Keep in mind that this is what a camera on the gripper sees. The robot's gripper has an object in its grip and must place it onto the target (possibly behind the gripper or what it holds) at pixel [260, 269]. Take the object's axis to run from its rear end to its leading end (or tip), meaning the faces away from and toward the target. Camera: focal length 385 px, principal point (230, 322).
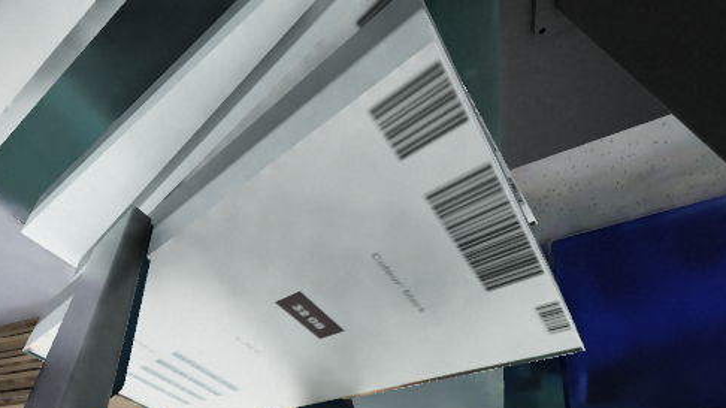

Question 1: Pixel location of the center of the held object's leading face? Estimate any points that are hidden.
(251, 292)

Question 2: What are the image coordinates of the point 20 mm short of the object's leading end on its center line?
(243, 340)

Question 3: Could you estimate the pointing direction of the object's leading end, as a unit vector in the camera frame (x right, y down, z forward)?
[0.16, -0.81, 0.56]

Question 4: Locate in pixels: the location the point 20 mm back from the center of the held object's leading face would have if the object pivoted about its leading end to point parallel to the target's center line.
(249, 341)

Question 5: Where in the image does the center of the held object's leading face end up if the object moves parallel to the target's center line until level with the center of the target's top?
(252, 265)

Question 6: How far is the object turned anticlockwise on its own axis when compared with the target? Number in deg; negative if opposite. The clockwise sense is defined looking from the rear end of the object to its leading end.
-2

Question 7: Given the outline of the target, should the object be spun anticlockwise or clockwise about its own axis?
Anticlockwise

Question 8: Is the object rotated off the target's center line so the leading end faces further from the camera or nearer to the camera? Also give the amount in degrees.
Further, 1 degree

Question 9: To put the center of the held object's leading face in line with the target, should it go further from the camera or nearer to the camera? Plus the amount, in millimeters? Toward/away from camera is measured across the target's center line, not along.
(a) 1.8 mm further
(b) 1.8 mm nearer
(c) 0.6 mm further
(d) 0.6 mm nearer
a

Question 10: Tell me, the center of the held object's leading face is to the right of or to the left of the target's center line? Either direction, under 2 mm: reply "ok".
Left
